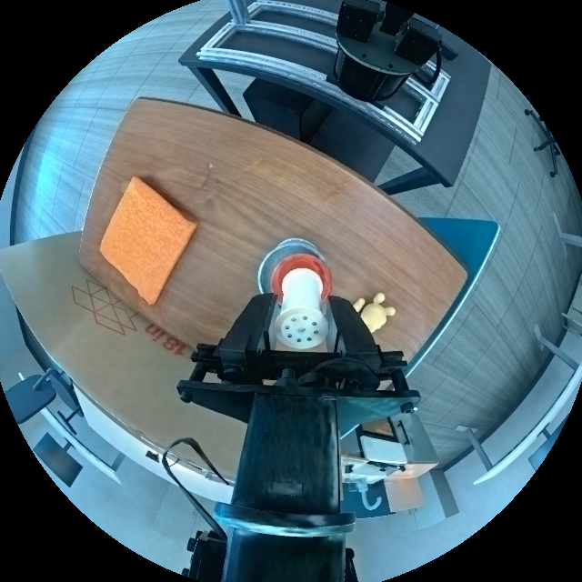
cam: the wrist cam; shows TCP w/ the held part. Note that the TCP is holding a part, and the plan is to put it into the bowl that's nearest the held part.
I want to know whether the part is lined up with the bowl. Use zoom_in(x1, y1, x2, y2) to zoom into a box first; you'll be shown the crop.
zoom_in(230, 200, 370, 340)
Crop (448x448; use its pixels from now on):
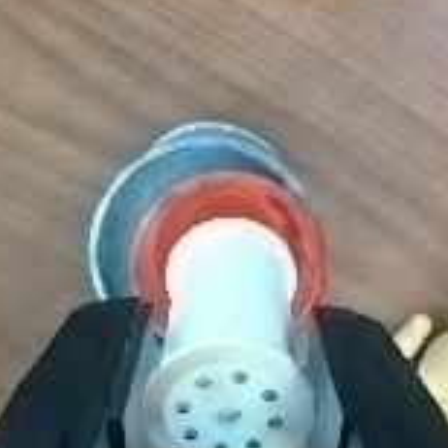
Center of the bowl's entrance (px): (229, 271)
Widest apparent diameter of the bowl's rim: 180 px
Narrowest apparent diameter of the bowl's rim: 171 px
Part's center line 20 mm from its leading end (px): (230, 323)
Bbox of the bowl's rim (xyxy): [139, 182, 319, 354]
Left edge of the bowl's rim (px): (139, 274)
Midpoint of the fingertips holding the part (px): (231, 356)
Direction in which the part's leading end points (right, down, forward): [0.05, -0.48, 0.87]
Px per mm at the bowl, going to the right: 4.2
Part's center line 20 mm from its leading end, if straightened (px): (232, 306)
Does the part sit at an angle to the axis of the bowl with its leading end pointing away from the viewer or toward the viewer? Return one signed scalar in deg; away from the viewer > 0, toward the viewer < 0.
-11
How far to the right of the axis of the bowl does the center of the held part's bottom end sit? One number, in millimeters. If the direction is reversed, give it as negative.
+0.4
